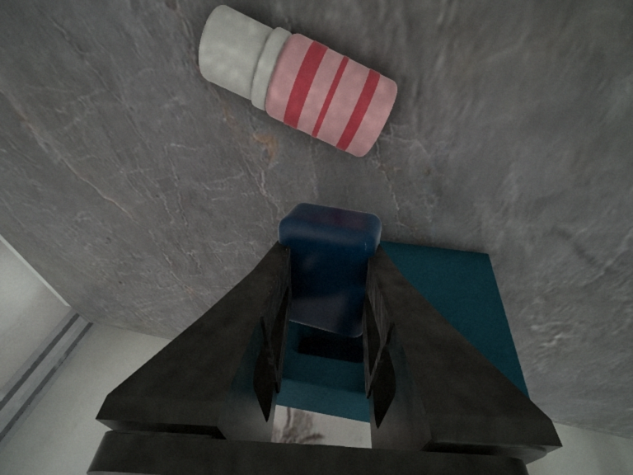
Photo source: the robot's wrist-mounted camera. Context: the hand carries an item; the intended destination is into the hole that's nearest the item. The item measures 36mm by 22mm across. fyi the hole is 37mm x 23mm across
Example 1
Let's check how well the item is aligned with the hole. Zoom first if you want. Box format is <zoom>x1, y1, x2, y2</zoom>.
<zoom>180, 180, 420, 420</zoom>
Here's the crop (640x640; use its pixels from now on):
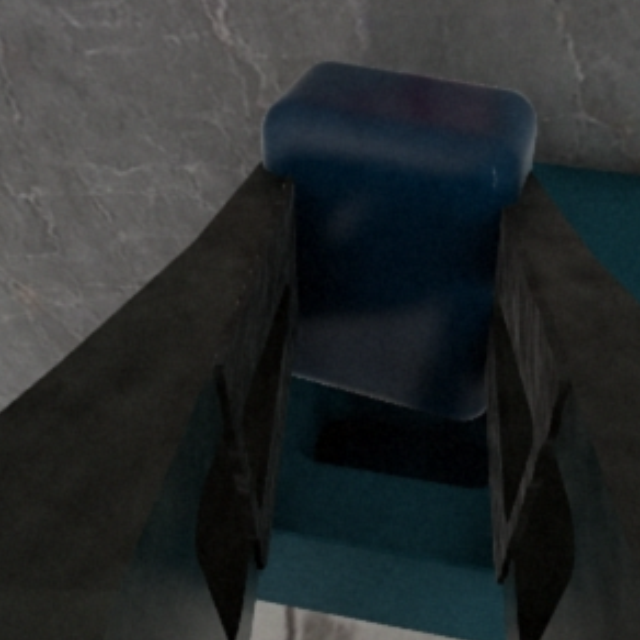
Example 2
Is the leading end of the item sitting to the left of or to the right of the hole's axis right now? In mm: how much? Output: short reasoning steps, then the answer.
Leading end at (390, 362), hole at (402, 414)
Gap along the axis ≈ 17.3 mm
Pushed straight in, it lands at (388, 413)
Its miss has a component of 14.3 px to the left
Scale that way ≈ 5.52 px/mm
Offset = 14.3 / 5.52 = 2.6 mm
=> Left, 2.6 mm
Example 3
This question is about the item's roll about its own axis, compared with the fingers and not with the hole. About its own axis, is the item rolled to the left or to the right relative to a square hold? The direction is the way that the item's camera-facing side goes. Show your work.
Across its leading end, its midline runs from (299, 338) to (488, 388)
Square in the fingers, that would run from (291, 358) to (490, 367)
So it's rolled about 16° to the left
=> Left
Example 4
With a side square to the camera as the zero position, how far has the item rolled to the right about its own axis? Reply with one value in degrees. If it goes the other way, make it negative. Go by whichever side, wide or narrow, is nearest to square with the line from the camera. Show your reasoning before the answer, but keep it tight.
Across its leading end, its midline runs from (299, 338) to (488, 388)
Square to the camera, that would run from (292, 357) to (490, 367)
So it's rolled about 16° to the left
=> -16
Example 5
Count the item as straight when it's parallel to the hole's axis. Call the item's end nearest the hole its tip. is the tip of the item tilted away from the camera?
no
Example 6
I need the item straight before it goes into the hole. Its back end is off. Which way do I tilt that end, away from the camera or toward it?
Toward the camera.
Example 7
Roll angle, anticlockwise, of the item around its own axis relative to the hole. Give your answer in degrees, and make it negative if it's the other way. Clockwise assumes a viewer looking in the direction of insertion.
-9
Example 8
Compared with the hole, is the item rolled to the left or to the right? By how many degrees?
Left, 9 degrees
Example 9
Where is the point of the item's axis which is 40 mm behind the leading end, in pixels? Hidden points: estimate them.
(399, 156)
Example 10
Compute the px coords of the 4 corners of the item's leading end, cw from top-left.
(319, 303), (500, 348), (475, 432), (276, 377)
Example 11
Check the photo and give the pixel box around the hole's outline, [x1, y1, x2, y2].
[288, 344, 508, 494]
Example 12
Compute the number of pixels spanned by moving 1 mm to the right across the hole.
5.5
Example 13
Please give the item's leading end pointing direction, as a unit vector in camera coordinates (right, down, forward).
[-0.01, 0.86, 0.51]
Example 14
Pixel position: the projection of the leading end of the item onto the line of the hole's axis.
(406, 363)
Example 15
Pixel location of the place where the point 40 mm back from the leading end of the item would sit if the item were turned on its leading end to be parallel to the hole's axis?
(398, 201)
